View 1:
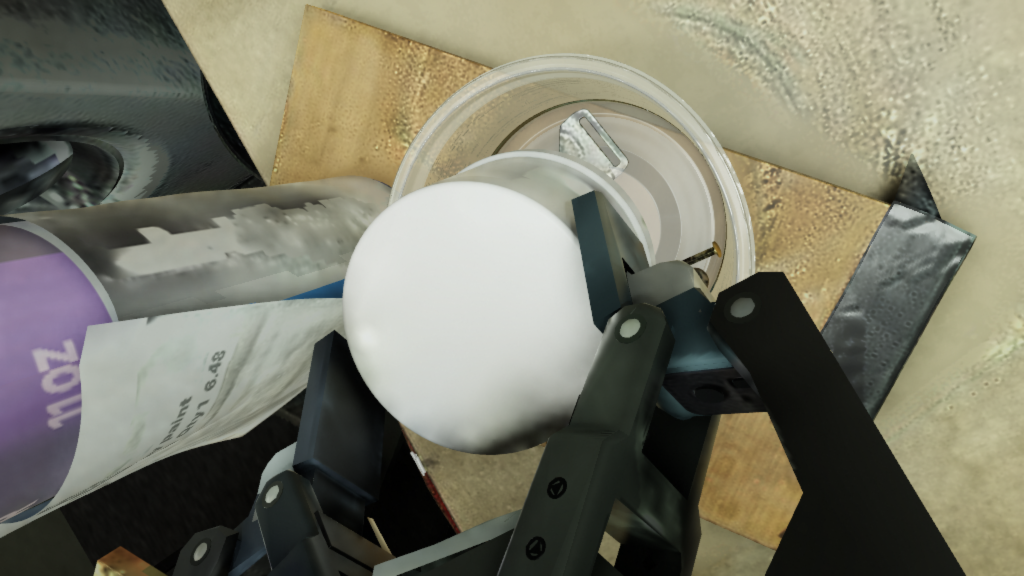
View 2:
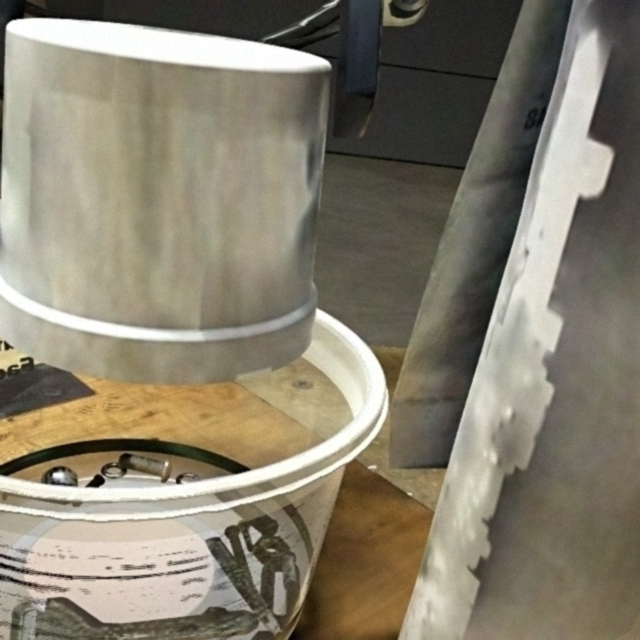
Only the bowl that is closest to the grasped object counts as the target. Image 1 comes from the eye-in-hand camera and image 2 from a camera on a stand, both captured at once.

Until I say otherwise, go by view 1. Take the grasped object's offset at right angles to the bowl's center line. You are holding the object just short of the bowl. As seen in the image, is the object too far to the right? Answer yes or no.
No
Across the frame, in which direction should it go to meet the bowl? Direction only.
right
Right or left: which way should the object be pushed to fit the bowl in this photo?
It should be pushed to the right.
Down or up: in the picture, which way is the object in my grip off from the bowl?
down
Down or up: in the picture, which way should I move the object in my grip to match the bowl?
up
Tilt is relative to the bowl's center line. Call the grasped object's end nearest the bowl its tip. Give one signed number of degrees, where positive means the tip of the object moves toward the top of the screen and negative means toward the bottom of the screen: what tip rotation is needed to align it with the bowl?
-1.9
